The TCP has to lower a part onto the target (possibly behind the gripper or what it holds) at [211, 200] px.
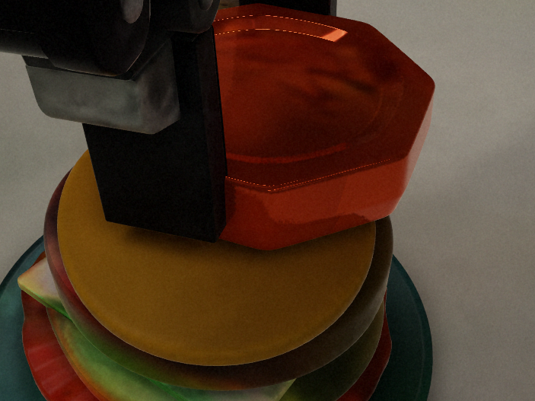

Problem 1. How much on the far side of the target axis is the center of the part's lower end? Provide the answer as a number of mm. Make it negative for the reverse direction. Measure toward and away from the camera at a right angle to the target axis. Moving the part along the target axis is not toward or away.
18
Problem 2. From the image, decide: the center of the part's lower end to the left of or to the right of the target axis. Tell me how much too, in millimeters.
right, 10 mm
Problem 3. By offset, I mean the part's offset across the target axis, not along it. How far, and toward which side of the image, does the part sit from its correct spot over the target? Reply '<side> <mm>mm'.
right 10mm
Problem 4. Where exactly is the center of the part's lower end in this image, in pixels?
(262, 141)
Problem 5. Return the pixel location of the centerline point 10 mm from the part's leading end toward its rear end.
(264, 100)
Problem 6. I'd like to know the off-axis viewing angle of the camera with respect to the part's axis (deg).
54°
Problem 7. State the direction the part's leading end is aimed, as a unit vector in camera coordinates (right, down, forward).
[-0.01, 0.74, 0.68]
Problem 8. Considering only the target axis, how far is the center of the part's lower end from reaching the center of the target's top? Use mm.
1 mm
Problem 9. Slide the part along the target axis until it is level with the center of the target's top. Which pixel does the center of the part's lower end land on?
(262, 143)
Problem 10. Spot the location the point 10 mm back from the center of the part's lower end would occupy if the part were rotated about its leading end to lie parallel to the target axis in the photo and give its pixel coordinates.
(264, 100)
